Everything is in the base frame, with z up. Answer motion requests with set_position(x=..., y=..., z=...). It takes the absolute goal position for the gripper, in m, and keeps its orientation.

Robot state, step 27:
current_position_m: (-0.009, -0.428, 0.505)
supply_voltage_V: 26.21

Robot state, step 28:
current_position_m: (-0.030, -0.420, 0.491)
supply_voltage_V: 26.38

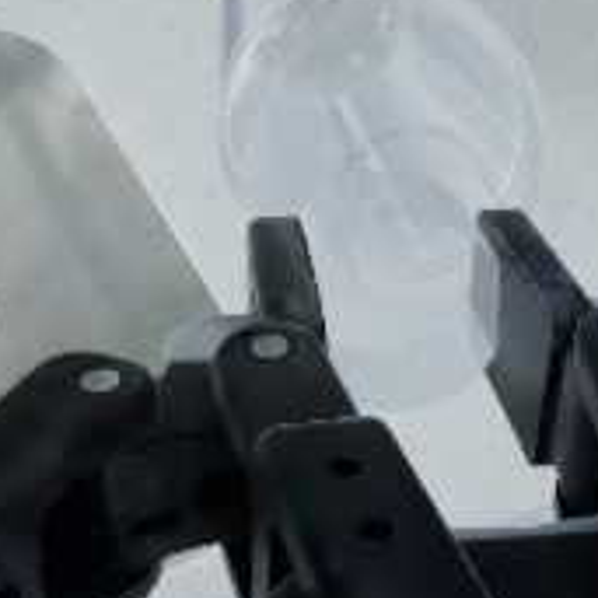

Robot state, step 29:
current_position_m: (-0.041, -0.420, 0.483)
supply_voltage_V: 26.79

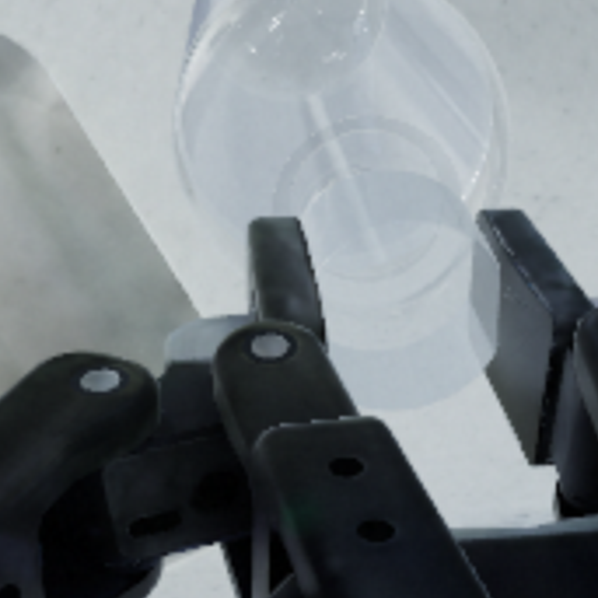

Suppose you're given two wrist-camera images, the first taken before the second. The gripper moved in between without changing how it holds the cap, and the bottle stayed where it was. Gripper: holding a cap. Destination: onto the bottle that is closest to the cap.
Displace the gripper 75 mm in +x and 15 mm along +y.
set_position(x=0.034, y=-0.405, z=0.483)
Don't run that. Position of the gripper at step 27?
(-0.009, -0.428, 0.505)
